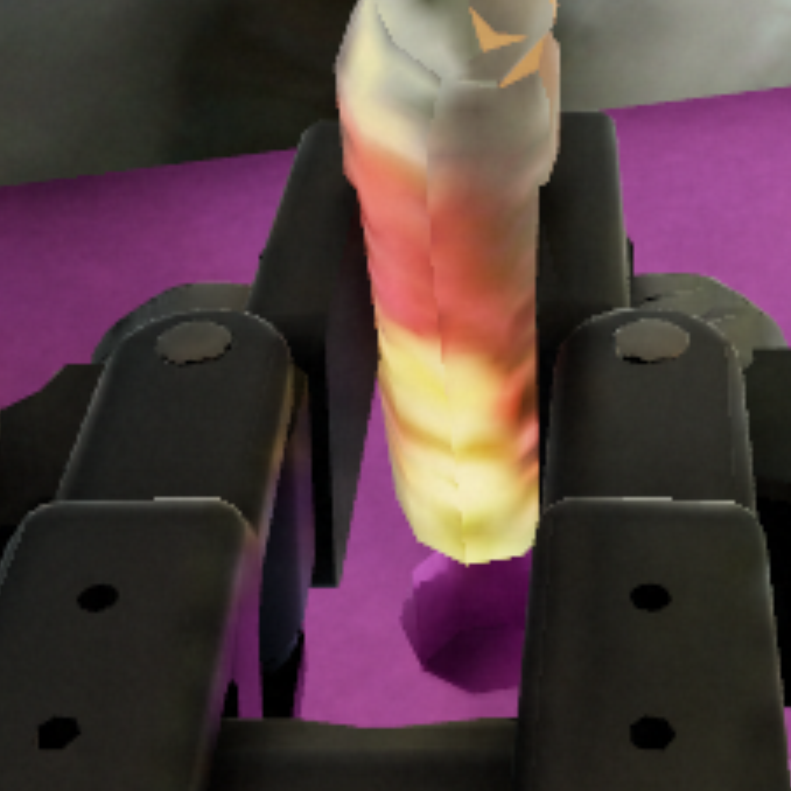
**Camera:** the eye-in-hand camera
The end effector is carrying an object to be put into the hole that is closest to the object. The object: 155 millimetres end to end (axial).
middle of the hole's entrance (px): (488, 608)
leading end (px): (482, 481)
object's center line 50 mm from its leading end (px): (450, 170)
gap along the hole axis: 23.8 mm
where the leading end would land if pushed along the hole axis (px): (493, 624)
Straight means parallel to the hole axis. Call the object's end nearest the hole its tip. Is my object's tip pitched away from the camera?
Yes.
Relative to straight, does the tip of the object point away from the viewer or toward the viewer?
away
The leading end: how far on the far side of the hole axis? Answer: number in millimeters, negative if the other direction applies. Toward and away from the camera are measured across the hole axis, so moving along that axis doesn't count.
-2.1
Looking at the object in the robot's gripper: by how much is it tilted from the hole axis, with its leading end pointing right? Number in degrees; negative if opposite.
1
